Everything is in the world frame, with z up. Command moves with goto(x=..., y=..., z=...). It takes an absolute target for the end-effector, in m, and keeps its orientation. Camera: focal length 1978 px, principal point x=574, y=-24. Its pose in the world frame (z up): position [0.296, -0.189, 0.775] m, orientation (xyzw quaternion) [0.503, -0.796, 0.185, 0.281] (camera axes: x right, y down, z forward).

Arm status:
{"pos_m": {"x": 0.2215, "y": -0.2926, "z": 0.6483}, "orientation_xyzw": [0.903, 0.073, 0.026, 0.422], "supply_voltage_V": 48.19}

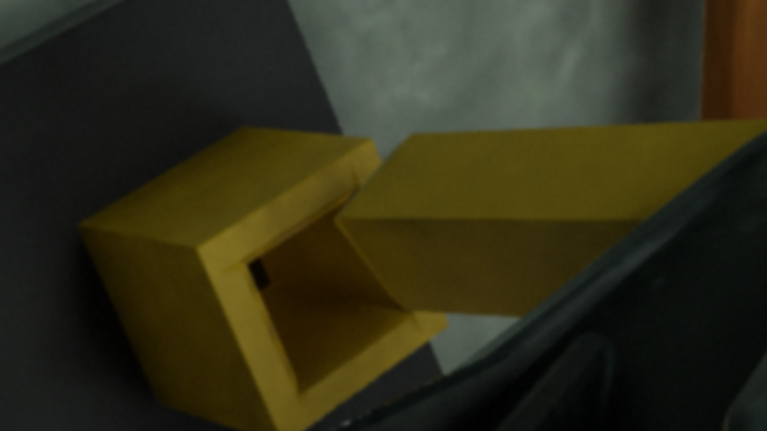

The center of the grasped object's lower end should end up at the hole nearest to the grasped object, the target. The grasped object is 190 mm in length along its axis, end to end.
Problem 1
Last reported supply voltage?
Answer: 48.19 V
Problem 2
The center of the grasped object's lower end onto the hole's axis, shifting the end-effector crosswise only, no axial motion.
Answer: goto(x=0.2139, y=-0.2881, z=0.6483)
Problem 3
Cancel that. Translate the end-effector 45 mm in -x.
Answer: goto(x=0.1765, y=-0.2926, z=0.6483)
